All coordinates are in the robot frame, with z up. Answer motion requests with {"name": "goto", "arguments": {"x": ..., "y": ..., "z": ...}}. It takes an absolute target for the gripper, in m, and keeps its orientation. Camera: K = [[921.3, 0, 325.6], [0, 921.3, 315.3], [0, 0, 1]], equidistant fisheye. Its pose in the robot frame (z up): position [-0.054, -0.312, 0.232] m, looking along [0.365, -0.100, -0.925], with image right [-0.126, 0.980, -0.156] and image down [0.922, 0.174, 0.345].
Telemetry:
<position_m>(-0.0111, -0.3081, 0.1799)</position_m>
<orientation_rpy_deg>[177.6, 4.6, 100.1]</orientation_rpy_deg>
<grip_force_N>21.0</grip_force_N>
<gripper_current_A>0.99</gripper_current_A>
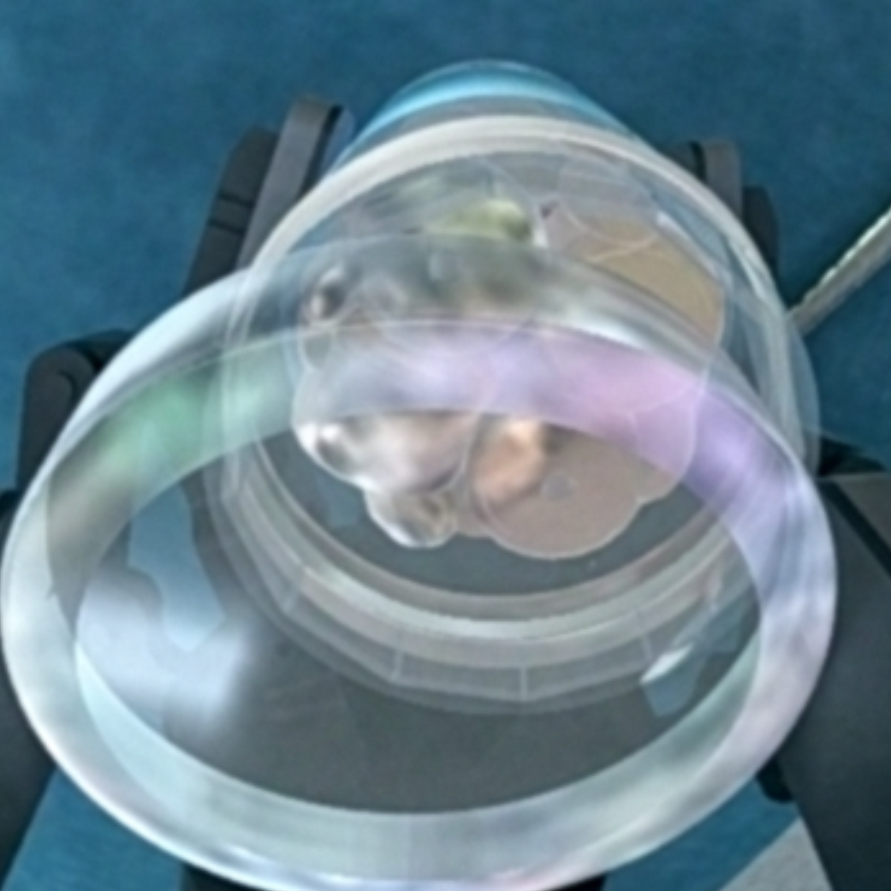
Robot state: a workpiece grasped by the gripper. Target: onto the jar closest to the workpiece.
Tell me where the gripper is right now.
(-0.0111, -0.3081, 0.1799)

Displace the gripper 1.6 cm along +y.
{"name": "goto", "arguments": {"x": -0.0111, "y": -0.2921, "z": 0.1799}}

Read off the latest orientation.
[177.6, 4.6, 100.1]
